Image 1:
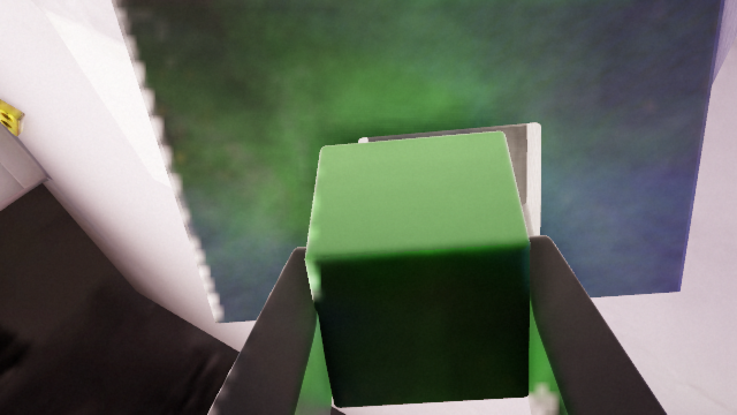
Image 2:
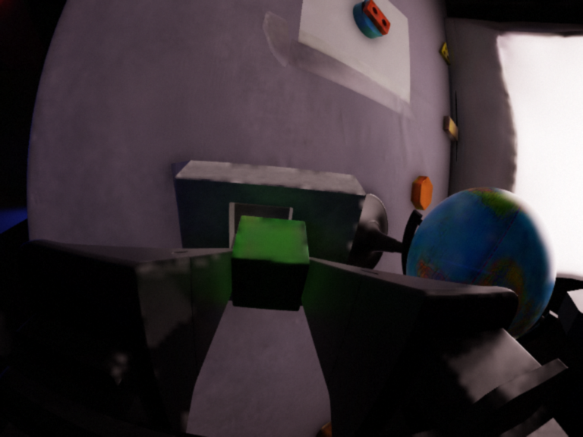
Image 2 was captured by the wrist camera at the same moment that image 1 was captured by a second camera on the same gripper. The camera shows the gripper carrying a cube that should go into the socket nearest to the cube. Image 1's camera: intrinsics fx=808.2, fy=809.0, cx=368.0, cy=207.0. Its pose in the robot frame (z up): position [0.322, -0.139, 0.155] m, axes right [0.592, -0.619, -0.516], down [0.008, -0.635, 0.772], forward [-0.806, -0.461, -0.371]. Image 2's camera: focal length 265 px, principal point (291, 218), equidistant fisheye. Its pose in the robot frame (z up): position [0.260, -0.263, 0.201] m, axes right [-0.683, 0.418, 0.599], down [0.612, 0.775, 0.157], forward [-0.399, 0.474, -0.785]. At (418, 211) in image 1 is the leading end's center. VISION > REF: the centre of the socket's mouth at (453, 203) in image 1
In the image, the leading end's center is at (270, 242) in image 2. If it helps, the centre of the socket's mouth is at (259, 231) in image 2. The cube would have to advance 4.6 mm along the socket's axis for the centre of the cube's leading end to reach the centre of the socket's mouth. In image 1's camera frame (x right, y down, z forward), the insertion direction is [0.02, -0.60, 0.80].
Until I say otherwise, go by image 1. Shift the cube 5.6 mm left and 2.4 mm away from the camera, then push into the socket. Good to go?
No. That move goes the wrong way. Swing the cube's rear end 2 degrees away from the camera, pivoting on its leading end. Move the cube 5.6 mm right and 2.4 mm away from the camera. Then push it straight in.

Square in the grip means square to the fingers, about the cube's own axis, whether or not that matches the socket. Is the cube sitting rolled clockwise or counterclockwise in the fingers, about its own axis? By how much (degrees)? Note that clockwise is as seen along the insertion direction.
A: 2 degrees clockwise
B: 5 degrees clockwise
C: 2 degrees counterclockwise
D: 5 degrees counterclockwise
C
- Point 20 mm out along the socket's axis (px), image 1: (461, 288)
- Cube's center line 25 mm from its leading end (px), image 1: (423, 322)
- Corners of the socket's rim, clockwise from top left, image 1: (356, 138), (541, 122), (540, 262), (376, 273)
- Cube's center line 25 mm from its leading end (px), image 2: (268, 283)
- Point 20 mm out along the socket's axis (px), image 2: (255, 259)
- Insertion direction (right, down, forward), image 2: [-0.03, -0.51, 0.86]
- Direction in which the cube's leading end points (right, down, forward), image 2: [-0.02, -0.54, 0.84]
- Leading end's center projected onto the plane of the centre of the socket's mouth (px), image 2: (270, 237)
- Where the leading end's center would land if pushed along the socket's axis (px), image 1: (417, 194)
